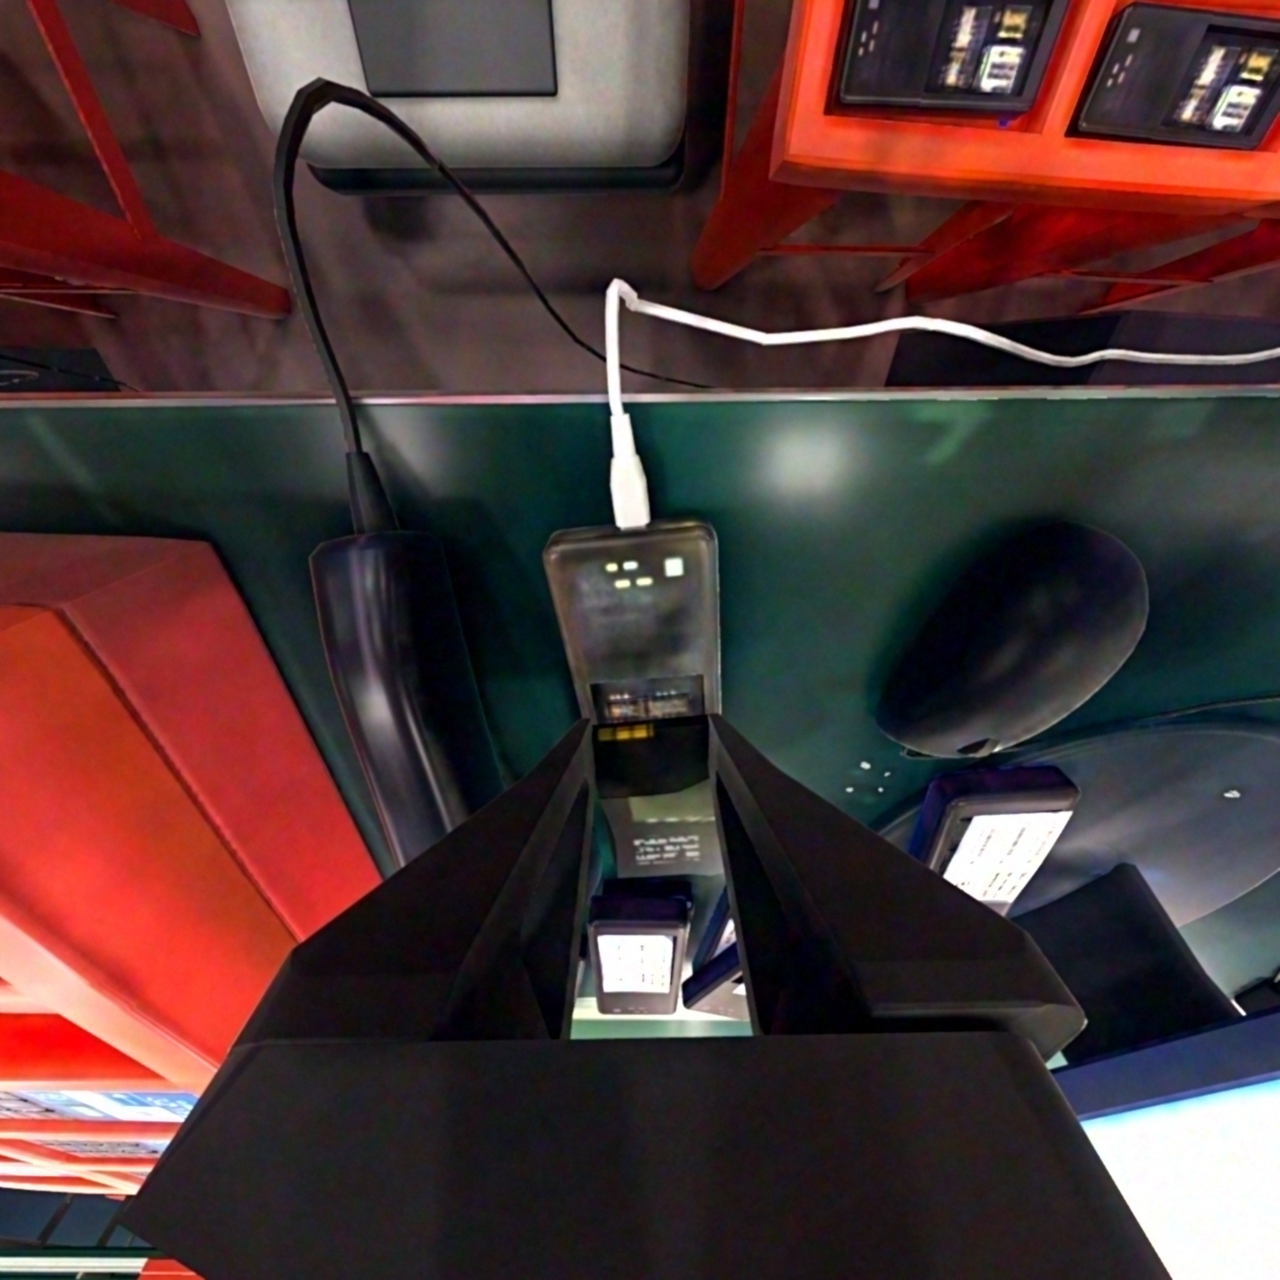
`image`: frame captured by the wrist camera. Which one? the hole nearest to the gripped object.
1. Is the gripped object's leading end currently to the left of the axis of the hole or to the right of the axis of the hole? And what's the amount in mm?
0.7 mm right
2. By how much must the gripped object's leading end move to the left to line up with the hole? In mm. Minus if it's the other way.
0.7
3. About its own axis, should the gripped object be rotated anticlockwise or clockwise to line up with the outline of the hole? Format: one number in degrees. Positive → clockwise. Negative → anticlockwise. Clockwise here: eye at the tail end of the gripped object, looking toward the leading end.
1
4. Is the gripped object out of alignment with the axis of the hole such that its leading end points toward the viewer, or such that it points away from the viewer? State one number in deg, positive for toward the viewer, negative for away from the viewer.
-5
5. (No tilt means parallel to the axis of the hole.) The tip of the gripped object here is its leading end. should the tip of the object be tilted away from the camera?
no
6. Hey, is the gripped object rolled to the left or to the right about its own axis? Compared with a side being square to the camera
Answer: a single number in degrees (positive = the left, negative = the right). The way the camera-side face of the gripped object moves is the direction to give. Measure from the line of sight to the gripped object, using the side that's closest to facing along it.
5
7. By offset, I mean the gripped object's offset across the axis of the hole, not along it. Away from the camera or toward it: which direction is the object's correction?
Away from the camera.
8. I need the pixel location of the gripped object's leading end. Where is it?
(658, 789)
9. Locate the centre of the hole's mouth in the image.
(654, 741)
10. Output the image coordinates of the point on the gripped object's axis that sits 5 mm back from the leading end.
(658, 802)
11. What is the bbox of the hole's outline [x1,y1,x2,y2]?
[587, 673, 709, 796]
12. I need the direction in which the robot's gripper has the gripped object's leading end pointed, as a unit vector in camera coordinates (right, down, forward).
[0.01, -0.46, 0.89]
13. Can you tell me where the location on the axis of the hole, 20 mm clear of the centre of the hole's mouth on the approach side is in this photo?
(655, 789)
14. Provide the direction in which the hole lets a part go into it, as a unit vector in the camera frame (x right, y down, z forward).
[0.00, -0.54, 0.84]
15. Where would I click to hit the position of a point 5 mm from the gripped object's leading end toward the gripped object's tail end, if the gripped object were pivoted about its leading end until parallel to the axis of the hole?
(658, 803)
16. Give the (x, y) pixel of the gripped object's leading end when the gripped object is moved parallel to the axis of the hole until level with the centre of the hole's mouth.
(655, 731)
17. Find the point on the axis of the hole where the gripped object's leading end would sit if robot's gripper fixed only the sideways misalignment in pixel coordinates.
(656, 799)
